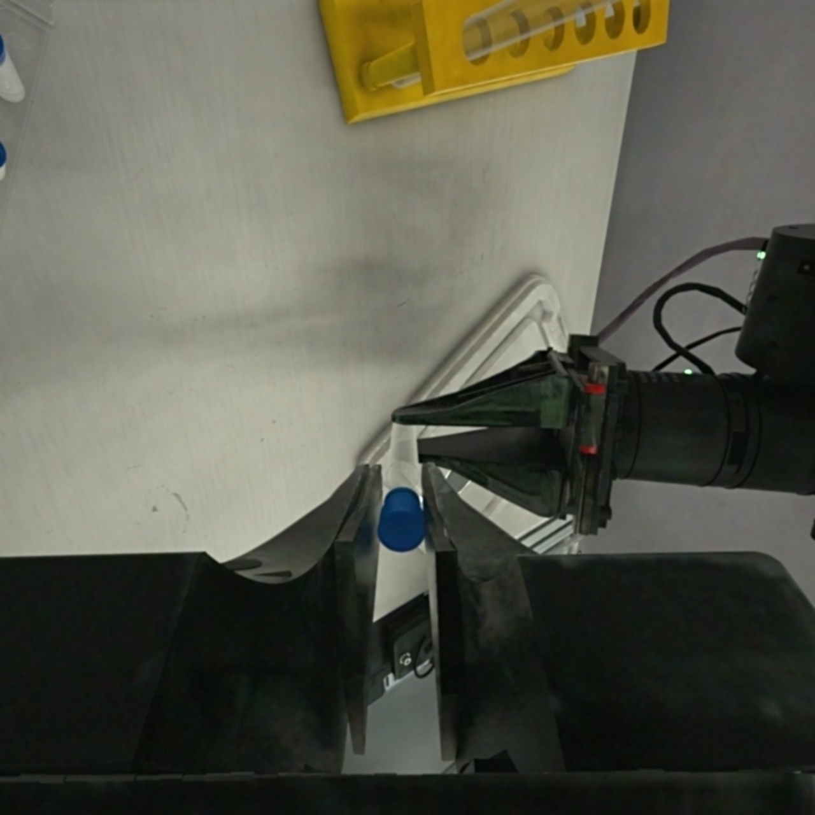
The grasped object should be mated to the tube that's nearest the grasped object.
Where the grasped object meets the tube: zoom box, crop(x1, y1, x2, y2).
crop(330, 400, 470, 540)
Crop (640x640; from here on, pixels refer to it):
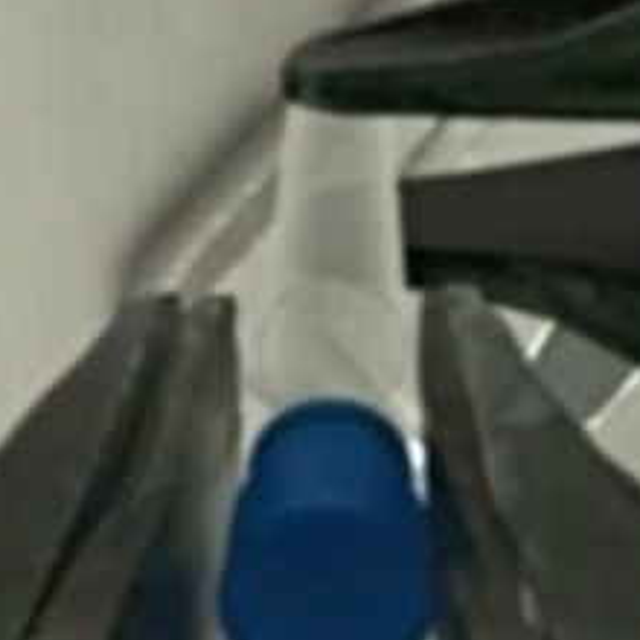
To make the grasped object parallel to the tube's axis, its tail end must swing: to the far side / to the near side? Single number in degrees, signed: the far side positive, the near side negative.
-3
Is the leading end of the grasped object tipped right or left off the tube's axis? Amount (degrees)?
0 degrees
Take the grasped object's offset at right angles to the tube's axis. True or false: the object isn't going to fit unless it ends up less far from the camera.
False
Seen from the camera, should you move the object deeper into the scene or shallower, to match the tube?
Deeper
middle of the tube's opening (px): (334, 350)
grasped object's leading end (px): (331, 461)
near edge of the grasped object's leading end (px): (332, 386)
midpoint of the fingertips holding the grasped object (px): (322, 223)
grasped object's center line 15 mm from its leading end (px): (326, 587)
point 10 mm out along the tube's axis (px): (333, 402)
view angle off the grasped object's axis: 29 degrees
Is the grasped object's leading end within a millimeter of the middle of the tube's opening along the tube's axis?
no
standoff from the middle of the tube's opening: 29 mm
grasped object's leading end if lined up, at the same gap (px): (330, 524)
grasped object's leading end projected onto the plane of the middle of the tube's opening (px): (334, 296)
